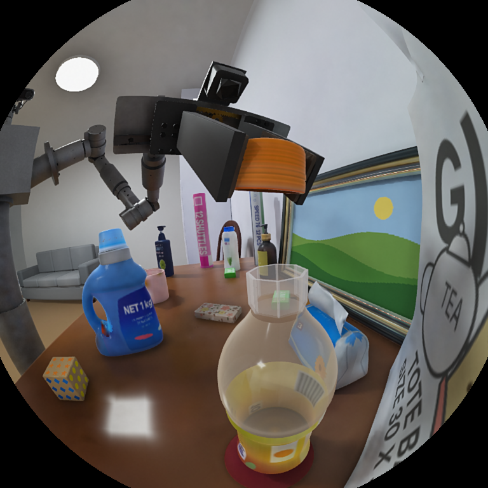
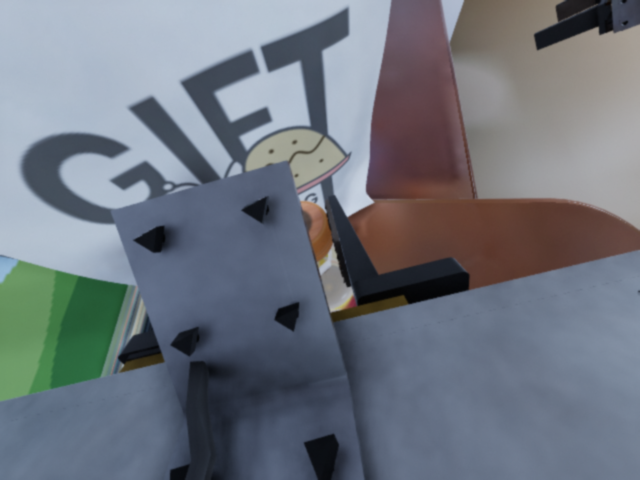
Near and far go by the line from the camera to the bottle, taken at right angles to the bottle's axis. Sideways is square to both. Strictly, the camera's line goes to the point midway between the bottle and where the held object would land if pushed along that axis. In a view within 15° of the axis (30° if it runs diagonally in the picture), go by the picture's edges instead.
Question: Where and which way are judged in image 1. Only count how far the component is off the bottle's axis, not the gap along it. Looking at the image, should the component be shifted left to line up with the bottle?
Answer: No
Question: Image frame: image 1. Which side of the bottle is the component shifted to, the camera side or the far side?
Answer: The far side, 2.0 mm.
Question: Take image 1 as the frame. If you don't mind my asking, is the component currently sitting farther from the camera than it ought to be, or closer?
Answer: farther
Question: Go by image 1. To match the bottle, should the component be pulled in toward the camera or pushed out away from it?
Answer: Pulled in
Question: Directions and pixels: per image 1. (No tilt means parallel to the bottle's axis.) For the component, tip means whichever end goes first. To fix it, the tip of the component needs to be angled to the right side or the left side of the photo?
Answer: It needs to be angled to the right side.
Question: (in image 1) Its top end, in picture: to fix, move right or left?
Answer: left
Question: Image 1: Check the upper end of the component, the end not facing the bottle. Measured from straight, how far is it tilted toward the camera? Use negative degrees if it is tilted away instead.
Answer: 6°
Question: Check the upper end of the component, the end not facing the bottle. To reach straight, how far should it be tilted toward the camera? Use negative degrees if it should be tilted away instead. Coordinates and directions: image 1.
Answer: -6°
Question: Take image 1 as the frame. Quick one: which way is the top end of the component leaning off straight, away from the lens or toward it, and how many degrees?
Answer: Toward the lens, 6°
